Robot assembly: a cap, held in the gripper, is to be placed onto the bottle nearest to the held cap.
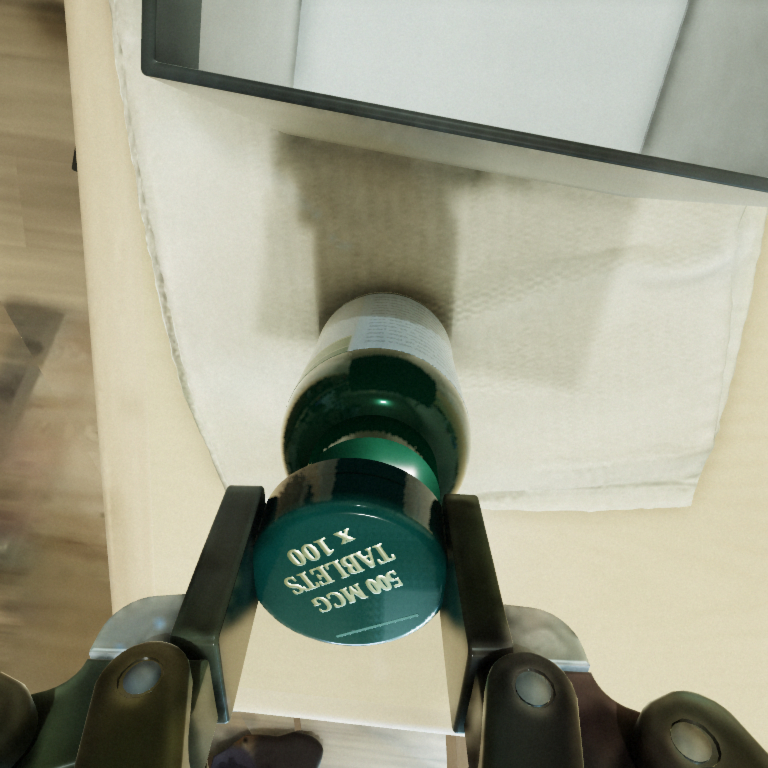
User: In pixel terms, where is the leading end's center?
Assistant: (354, 531)
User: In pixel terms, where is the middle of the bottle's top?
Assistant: (370, 500)
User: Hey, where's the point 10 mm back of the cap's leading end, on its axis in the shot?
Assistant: (350, 567)
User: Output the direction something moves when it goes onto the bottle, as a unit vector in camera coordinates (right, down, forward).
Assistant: [0.03, -0.36, 0.93]
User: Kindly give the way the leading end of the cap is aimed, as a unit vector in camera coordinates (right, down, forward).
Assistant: [0.03, -0.48, 0.88]
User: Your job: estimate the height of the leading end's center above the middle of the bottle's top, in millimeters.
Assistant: 3.1 mm
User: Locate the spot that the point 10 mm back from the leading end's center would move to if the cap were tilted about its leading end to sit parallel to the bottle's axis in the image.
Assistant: (350, 562)
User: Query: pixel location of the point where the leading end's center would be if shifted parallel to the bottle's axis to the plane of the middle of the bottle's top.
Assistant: (355, 522)
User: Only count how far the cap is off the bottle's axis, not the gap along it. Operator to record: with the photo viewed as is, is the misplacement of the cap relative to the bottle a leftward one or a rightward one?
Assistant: Leftward
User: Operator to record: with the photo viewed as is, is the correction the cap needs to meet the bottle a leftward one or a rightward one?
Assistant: Rightward
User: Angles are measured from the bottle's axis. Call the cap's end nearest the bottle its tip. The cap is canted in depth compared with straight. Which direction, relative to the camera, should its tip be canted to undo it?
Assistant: Away from the camera
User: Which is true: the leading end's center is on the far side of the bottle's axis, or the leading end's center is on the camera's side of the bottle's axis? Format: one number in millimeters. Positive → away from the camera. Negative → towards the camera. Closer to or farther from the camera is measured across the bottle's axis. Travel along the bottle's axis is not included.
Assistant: 6.3
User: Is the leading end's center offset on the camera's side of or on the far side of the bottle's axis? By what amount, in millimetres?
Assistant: far side, 6.3 mm
